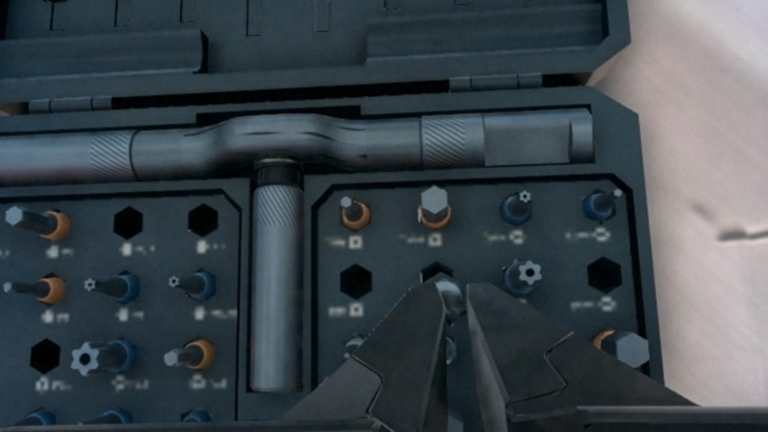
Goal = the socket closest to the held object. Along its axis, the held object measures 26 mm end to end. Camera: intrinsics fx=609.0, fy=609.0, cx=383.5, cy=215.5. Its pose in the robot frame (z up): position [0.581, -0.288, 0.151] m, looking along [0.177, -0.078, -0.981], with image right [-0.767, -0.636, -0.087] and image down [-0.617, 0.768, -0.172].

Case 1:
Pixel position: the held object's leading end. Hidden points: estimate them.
[441, 290]
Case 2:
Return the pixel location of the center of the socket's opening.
[437, 279]
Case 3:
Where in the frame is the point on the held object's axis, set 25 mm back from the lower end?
[452, 315]
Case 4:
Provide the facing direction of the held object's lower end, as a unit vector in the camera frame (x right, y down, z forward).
[0.02, -0.04, 1.00]
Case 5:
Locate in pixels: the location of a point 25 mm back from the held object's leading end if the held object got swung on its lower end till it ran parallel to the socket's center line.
[442, 281]
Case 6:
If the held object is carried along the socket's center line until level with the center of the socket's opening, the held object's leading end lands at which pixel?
[441, 293]
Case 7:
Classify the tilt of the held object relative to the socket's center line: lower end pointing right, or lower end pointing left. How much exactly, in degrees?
Left, 3°
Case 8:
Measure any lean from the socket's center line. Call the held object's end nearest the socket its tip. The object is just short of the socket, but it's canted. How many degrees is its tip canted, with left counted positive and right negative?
+3°
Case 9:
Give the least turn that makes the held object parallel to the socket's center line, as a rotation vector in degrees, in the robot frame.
[7, 10, 0]
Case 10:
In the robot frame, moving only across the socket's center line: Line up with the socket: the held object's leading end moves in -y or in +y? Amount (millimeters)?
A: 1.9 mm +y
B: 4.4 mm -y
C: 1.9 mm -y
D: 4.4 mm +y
C
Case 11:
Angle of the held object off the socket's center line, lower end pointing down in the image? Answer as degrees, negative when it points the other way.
-12
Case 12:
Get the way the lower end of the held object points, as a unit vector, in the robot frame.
[0.18, -0.12, -0.98]
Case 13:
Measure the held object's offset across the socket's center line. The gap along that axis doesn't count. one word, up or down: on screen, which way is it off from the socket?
down
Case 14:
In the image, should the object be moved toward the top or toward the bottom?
Top
